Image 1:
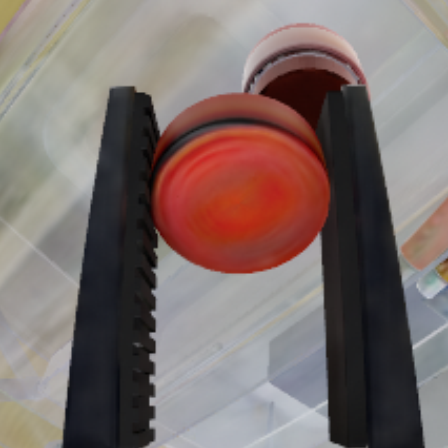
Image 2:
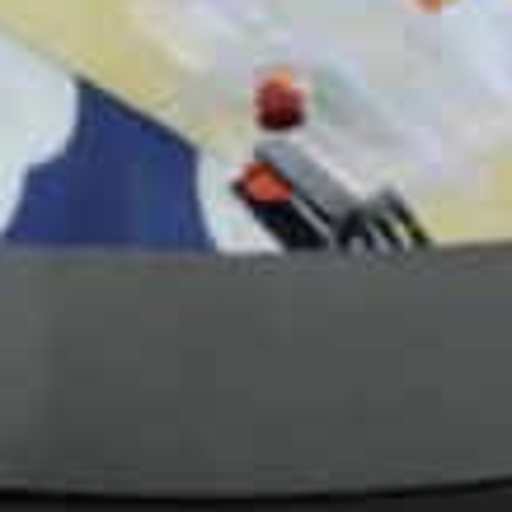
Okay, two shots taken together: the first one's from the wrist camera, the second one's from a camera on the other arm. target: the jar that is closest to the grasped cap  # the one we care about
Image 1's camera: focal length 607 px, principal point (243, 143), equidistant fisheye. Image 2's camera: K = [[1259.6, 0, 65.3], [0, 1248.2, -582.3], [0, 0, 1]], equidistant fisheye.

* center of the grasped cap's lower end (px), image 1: (238, 171)
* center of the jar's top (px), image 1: (308, 124)
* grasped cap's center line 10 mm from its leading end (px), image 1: (239, 199)
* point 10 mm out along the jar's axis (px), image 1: (311, 143)
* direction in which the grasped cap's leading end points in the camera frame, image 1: [-0.02, -0.45, 0.89]
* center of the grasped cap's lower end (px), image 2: (272, 169)
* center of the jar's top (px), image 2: (281, 120)
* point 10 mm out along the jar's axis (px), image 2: (282, 134)
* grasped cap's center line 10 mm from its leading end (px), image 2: (274, 183)
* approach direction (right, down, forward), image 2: [0.04, -0.46, 0.89]
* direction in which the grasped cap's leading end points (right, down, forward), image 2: [0.03, -0.41, 0.91]
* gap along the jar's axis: 26 mm
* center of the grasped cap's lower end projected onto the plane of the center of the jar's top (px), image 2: (270, 132)
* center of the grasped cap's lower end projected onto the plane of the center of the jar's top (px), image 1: (243, 117)
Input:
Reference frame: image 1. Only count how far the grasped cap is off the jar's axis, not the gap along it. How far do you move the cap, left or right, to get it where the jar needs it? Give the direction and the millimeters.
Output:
15 mm right
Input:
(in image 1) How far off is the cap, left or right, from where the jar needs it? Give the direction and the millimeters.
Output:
15 mm left
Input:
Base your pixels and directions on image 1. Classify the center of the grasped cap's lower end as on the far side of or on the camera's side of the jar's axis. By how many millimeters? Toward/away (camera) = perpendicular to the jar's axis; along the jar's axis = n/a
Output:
camera's side, 2 mm
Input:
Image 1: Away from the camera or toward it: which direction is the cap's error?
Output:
Toward the camera.
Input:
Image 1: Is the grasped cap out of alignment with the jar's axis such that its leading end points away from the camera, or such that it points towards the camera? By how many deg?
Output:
0.0°
